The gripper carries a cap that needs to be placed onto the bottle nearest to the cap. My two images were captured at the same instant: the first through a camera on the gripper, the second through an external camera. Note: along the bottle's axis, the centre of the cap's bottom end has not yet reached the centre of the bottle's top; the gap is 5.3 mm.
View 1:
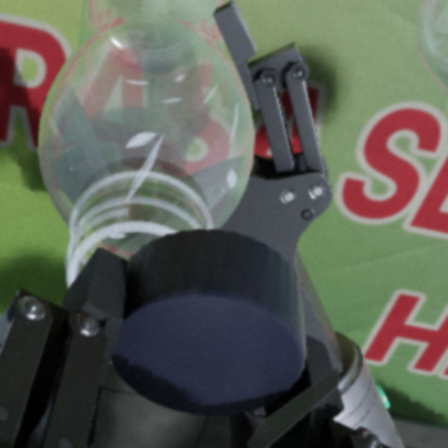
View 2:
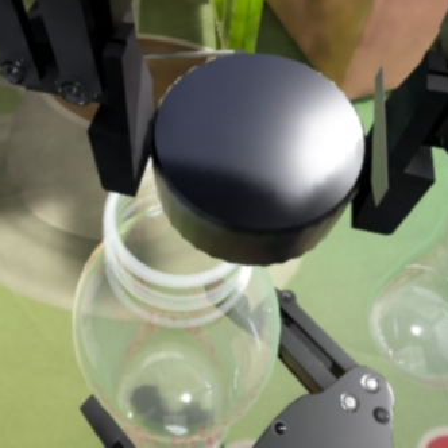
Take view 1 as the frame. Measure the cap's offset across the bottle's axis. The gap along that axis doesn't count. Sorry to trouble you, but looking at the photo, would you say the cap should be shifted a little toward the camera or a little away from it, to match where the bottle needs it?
away
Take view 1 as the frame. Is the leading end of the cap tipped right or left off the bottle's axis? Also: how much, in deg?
right, 4 deg
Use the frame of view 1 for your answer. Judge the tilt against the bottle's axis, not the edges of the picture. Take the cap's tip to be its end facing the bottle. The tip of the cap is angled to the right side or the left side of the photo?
It is angled to the right side.
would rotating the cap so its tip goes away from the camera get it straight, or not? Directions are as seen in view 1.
yes
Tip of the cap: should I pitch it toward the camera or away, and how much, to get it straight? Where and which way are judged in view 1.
Away, 6°
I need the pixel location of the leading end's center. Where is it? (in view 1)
[207, 297]
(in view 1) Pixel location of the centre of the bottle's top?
[137, 284]
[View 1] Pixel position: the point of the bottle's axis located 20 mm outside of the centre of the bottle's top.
[132, 345]
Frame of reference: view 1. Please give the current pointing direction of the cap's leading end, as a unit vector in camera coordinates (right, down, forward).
[0.15, -0.66, 0.74]
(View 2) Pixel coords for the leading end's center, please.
[247, 174]
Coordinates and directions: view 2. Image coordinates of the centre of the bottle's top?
[179, 210]
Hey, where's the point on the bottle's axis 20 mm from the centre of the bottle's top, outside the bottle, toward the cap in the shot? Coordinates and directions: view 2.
[180, 156]
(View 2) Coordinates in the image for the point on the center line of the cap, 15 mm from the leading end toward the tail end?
[255, 138]
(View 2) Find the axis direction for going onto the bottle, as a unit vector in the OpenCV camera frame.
[0.03, 0.64, 0.76]
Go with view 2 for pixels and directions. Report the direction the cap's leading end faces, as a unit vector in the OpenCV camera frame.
[0.07, 0.54, 0.84]
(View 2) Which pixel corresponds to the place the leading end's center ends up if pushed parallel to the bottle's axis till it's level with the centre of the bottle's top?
[244, 187]
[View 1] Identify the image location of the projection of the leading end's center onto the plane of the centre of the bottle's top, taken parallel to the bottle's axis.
[206, 282]
